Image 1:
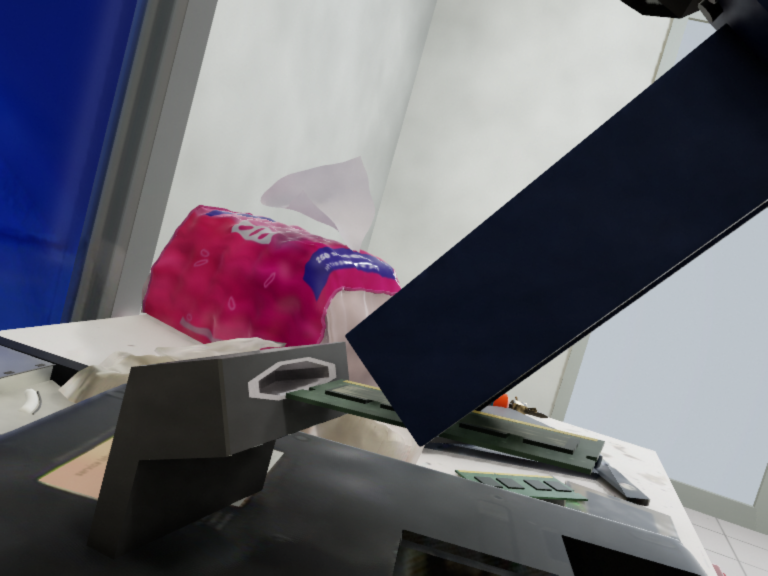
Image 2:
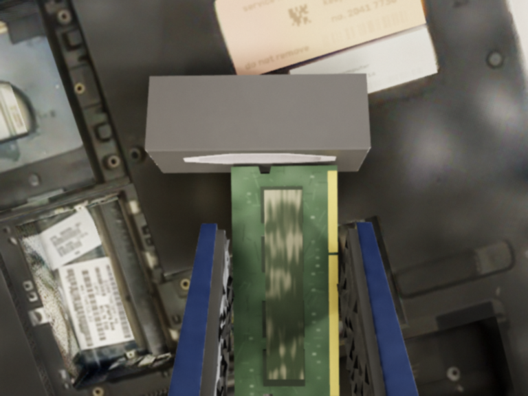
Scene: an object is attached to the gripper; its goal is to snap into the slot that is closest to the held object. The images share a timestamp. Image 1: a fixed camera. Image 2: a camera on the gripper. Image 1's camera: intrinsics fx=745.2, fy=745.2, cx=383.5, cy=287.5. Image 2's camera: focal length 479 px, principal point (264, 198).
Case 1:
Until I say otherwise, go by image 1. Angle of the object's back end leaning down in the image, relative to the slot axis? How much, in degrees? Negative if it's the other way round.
16
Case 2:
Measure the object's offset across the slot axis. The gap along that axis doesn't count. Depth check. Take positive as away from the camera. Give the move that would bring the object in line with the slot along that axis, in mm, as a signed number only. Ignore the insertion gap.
-6.8
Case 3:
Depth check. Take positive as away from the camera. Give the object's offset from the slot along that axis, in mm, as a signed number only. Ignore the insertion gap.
+6.8
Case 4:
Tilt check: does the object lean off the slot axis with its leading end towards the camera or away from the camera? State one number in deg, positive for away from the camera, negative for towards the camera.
-2
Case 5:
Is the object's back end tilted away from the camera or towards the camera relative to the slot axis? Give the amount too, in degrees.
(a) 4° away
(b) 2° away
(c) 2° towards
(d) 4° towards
b
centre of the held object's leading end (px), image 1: (315, 387)
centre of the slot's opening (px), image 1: (296, 377)
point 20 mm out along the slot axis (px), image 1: (377, 370)
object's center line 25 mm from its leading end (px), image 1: (414, 412)
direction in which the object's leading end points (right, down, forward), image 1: [-0.92, -0.17, 0.36]
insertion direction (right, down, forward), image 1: [-0.92, 0.11, 0.37]
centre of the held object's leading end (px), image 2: (283, 166)
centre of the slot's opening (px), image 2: (259, 158)
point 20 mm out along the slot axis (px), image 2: (259, 232)
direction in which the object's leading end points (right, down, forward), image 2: [-0.01, -1.00, -0.03]
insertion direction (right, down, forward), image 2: [0.00, -0.97, 0.25]
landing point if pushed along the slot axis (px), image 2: (283, 162)
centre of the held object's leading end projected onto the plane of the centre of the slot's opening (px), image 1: (311, 388)
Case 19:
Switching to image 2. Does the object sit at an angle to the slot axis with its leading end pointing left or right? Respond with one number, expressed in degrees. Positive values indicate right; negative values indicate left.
-1
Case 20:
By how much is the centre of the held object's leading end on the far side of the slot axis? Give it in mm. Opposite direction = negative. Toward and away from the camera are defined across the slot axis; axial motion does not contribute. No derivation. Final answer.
3.2
